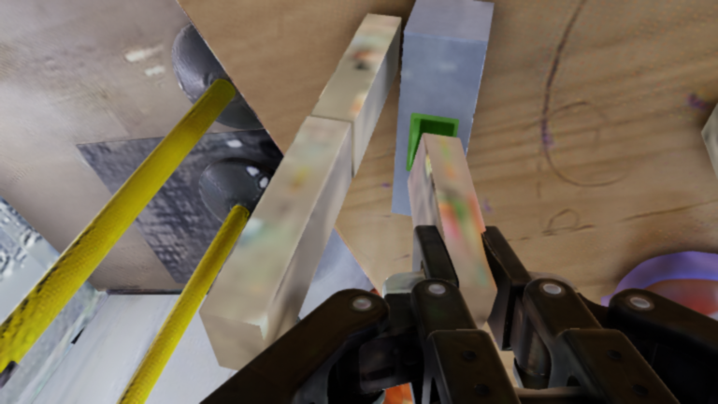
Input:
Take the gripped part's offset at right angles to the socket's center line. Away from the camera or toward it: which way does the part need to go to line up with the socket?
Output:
away
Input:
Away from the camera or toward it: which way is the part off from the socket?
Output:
toward
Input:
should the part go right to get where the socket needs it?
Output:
no
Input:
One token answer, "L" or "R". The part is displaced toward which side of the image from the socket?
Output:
R
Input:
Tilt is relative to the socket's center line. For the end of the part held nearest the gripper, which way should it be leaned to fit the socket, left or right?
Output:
left
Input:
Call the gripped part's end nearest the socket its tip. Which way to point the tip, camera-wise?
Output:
Toward the camera.
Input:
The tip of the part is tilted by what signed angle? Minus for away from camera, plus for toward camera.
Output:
-5°
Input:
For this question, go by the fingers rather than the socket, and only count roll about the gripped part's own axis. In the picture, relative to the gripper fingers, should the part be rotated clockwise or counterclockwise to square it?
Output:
It should be rotated counterclockwise.
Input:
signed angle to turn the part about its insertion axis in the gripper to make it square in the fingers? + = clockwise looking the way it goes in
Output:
-9°
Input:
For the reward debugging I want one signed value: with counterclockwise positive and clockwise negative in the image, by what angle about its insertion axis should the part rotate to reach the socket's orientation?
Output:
10°
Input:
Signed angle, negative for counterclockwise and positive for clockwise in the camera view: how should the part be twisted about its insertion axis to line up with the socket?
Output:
-10°
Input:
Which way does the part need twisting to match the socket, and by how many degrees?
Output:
Counterclockwise, 10°
